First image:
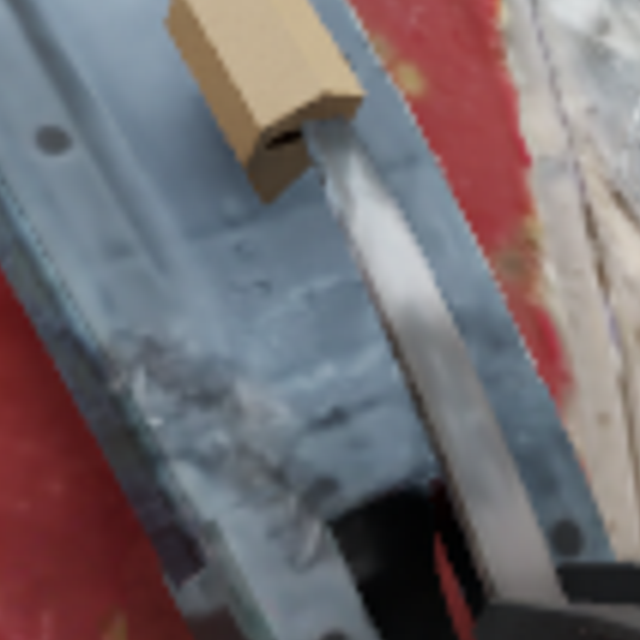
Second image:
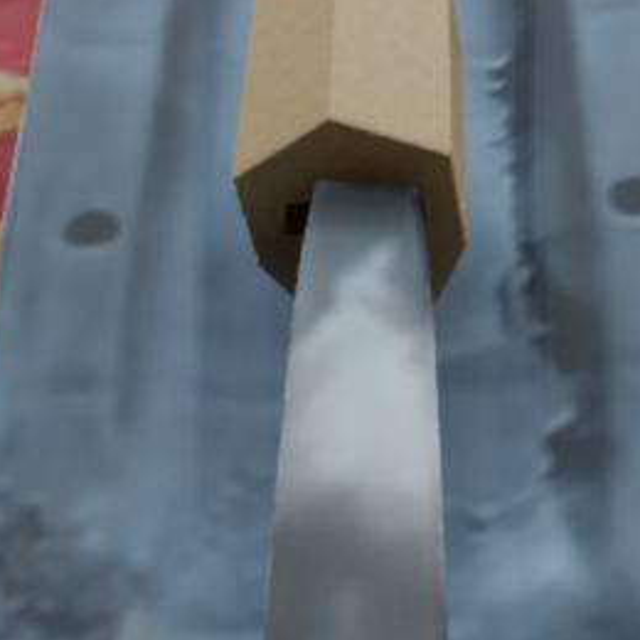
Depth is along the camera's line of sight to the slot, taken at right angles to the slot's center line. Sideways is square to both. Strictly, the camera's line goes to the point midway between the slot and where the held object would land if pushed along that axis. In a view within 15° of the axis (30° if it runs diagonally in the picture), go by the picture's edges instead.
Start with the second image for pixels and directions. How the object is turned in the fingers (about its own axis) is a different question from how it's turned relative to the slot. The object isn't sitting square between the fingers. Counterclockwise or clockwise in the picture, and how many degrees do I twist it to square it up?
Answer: Counterclockwise, 5°
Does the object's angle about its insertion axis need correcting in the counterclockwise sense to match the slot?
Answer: Yes.
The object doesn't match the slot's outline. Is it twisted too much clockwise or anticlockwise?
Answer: clockwise
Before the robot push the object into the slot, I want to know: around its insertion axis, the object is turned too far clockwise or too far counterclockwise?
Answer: Too far clockwise
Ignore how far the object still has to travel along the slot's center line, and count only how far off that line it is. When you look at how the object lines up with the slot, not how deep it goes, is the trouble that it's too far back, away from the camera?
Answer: No
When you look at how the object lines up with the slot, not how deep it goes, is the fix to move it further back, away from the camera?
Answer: Yes
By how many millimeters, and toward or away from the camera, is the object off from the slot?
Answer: 5.6 mm toward the camera.
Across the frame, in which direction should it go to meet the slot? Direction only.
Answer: left
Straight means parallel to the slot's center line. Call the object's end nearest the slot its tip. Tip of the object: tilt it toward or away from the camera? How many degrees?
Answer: Away, 5°
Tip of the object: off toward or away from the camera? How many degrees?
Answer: Toward, 5°
